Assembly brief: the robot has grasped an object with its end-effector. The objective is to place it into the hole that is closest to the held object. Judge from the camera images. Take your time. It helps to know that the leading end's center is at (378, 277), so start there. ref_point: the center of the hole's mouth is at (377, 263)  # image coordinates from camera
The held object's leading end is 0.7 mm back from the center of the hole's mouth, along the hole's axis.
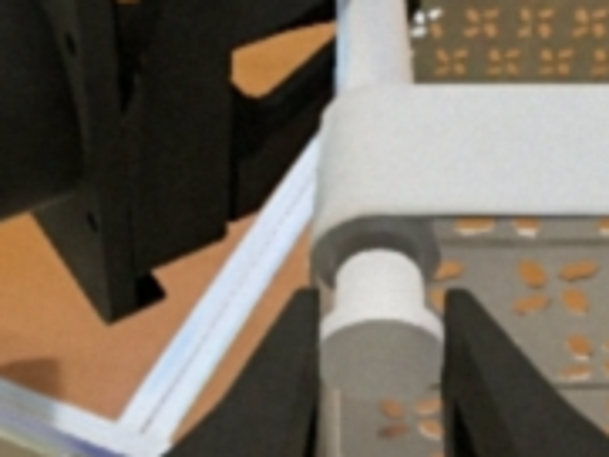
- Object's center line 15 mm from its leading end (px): (380, 357)
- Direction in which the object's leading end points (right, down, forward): [0.00, -0.65, 0.76]
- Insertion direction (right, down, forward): [0.00, -0.66, 0.75]
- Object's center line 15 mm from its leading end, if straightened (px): (381, 358)
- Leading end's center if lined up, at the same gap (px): (377, 267)
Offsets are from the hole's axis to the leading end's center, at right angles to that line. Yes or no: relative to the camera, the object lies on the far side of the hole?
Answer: Yes
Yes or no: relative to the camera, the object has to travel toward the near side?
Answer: Yes
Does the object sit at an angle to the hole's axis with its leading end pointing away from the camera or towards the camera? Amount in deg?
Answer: Away, 1°
